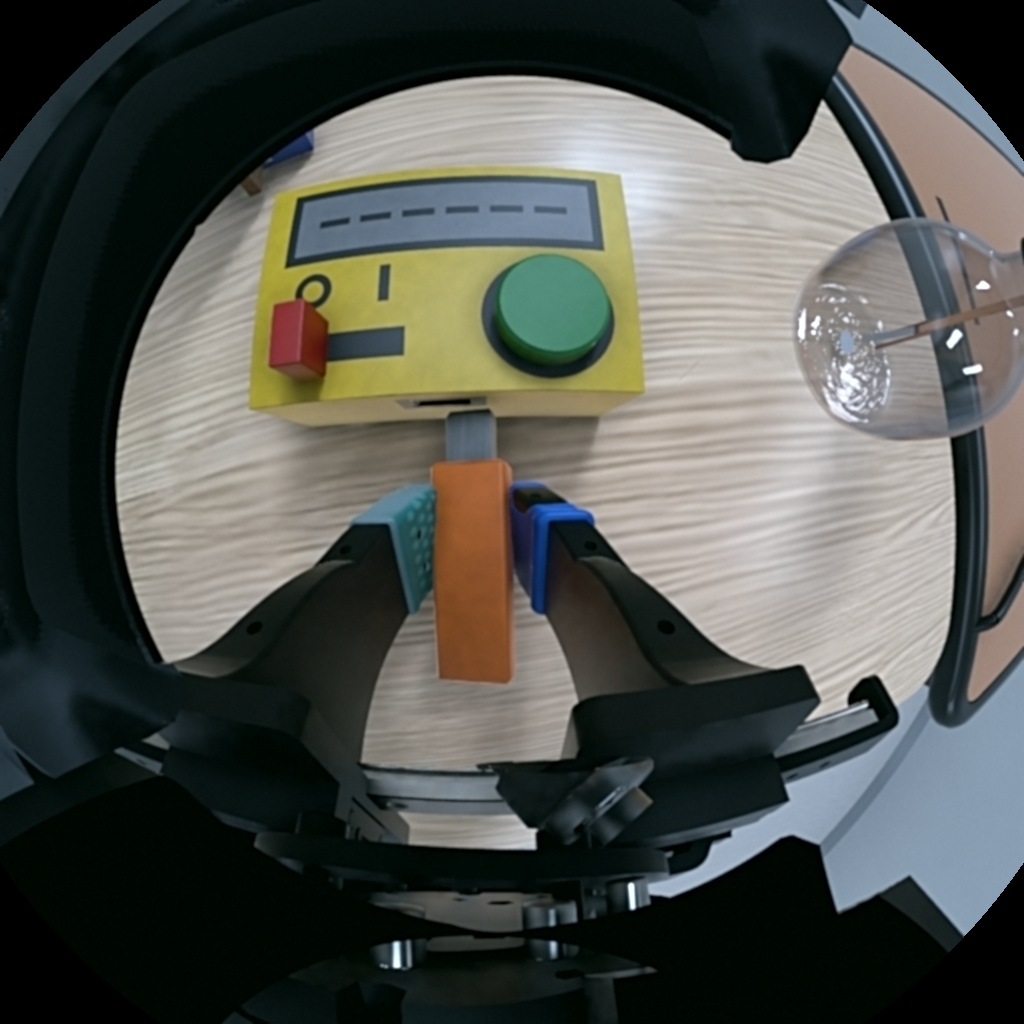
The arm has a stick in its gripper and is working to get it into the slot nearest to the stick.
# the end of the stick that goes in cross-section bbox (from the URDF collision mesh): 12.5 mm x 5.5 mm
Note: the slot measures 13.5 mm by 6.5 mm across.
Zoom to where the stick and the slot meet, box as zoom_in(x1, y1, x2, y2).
zoom_in(350, 340, 590, 580)
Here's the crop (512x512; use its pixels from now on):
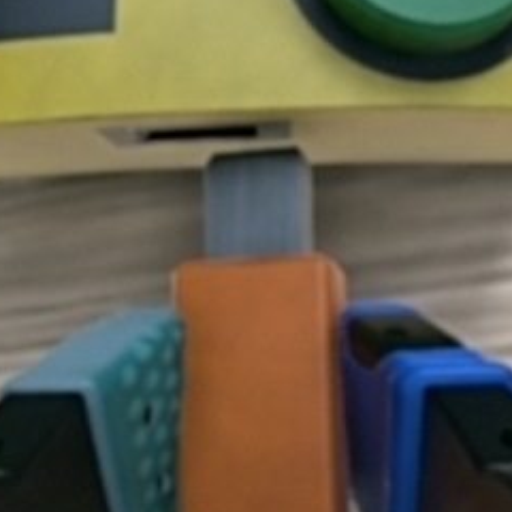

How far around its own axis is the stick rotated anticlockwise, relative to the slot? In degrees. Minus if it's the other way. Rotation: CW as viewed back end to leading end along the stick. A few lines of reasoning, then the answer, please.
Across its leading end, its midline runs from x=211, y=157 to x=306, y=148
Matched to the slot, that would run from x=209, y=154 to x=308, y=151
So it's rolled about 14° anticlockwise
Answer: 14

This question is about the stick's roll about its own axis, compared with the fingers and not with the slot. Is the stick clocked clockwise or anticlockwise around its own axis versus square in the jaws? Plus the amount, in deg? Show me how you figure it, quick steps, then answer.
Across its leading end, its midline runs from x=211, y=157 to x=306, y=148
Square in the fingers, that would run from x=209, y=154 to x=308, y=151
So it's rolled about 12° anticlockwise
Answer: Anticlockwise, 12 degrees

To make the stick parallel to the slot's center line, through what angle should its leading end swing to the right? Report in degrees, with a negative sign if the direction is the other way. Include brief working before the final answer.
Leading end at x=258, y=152
30 mm back along its center line: x=261, y=391
If it were straight, that would be at x=264, y=390
The difference has a component of 4.7 px to the left
At about 8.04 px/mm, that's 4.7 / 8.04 = 0.6 mm
Its back end leans asin(0.6 / 30) = 1° that way, so its leading end points to the right
Answer: -1

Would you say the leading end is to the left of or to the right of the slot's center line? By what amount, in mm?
Right, 7.7 mm

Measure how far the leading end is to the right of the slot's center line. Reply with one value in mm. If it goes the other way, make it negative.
7.7

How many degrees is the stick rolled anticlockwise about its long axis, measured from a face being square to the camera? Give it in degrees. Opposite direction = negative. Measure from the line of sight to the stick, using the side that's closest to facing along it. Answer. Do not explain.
16

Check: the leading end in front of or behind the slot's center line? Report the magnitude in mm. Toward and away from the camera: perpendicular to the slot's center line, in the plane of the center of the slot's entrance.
In front, 2.0 mm

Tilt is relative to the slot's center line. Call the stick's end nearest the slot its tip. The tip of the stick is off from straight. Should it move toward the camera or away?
toward

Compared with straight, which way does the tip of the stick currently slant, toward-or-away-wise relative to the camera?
Away from the camera
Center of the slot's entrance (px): x=197, y=133
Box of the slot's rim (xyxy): [136, 126, 256, 141]
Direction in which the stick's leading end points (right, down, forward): [-0.02, -1.00, 0.04]
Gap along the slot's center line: 3.0 mm
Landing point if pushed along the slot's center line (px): x=258, y=129
